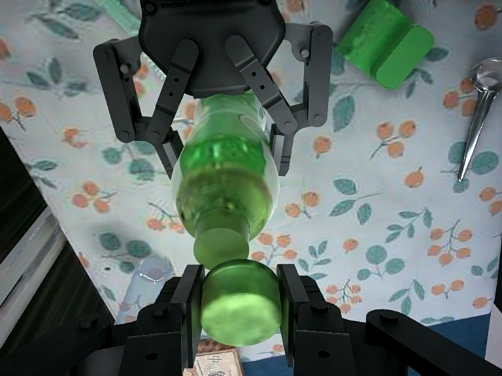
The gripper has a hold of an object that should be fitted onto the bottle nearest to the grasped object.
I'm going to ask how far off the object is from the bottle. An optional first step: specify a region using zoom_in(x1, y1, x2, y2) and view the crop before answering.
zoom_in(170, 180, 360, 370)
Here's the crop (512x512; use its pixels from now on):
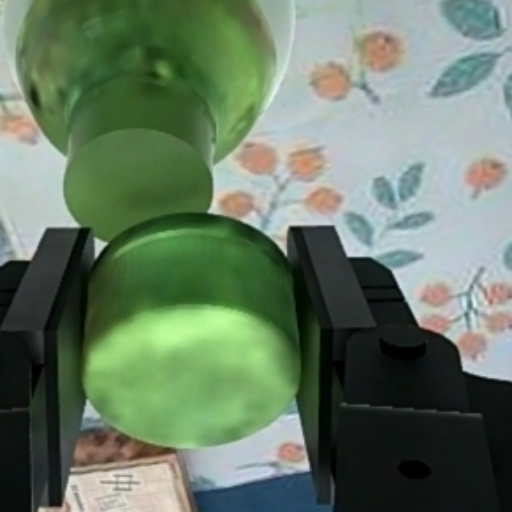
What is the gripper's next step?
Swing the object's back end 2.8 deg towards the camera, pivoting on its leading end. Shift the object 8.9 mm left. Then push it straight on.
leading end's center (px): (191, 288)
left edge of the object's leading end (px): (88, 285)
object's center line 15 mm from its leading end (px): (191, 371)
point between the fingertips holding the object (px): (191, 306)
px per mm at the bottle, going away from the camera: 4.8
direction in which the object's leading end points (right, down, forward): [-0.02, -0.52, 0.85]
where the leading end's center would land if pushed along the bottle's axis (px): (192, 191)
